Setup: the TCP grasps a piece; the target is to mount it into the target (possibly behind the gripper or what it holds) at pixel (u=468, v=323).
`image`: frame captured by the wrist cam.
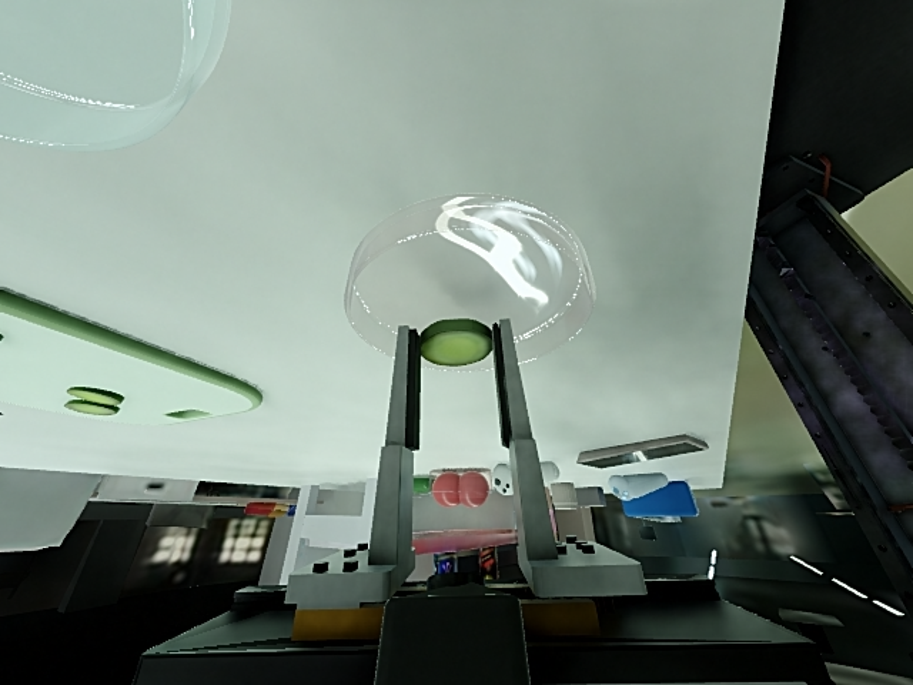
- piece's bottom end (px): [456, 339]
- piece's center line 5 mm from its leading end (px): [456, 349]
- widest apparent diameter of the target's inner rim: 242 px
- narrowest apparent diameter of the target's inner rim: 139 px
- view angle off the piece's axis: 58.2 deg
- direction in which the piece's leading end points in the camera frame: [-0.03, -0.85, 0.52]
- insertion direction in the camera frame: [-0.01, -0.87, 0.49]
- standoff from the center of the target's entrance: 8 mm
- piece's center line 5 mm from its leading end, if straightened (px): [456, 349]
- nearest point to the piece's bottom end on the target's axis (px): [469, 338]
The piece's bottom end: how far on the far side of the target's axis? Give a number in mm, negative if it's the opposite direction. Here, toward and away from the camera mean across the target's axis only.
1
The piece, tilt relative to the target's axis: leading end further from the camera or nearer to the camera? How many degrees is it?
further, 1.7 deg
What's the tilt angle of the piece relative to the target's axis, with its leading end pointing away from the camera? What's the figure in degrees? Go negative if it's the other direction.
1.7
